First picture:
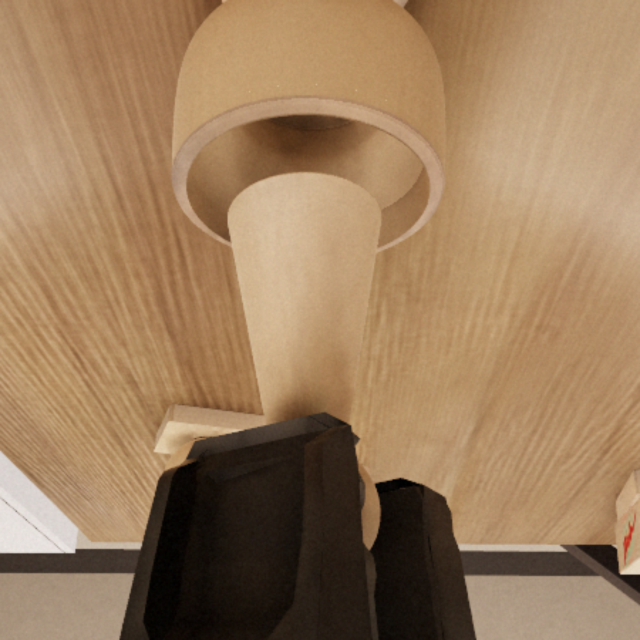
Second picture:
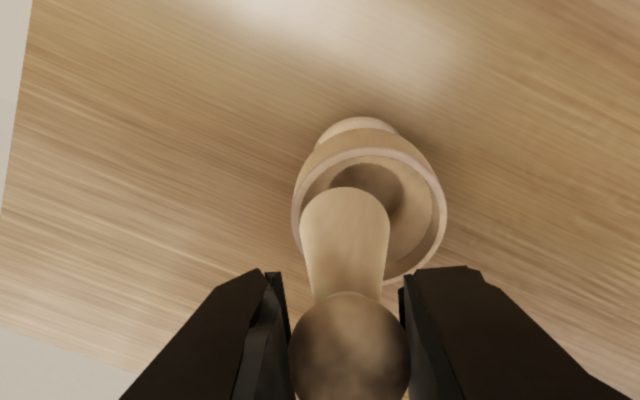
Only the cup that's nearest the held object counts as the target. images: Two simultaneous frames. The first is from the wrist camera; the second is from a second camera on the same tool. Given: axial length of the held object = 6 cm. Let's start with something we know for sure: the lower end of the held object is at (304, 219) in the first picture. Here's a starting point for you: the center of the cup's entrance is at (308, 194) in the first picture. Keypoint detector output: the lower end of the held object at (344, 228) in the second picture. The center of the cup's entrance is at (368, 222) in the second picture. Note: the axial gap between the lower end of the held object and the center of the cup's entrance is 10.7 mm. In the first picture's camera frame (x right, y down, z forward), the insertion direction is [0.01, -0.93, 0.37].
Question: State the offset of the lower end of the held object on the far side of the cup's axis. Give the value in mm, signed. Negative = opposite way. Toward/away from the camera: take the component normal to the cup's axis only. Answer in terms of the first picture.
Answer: -8.2

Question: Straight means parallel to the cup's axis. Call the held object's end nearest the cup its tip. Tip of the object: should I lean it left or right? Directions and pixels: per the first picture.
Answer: Right.

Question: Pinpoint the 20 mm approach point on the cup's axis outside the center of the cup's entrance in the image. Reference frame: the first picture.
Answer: (306, 294)

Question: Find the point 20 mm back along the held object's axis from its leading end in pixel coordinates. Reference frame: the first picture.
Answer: (306, 327)

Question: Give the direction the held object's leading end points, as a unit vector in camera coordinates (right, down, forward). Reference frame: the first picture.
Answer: [-0.02, -0.92, 0.39]

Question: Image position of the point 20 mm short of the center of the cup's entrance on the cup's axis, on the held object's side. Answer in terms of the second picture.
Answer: (374, 256)

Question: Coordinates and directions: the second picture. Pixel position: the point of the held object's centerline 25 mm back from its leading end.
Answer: (346, 277)

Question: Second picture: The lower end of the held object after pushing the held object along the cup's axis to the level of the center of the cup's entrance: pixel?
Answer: (343, 212)

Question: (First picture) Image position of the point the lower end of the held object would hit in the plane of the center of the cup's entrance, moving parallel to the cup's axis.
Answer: (305, 164)
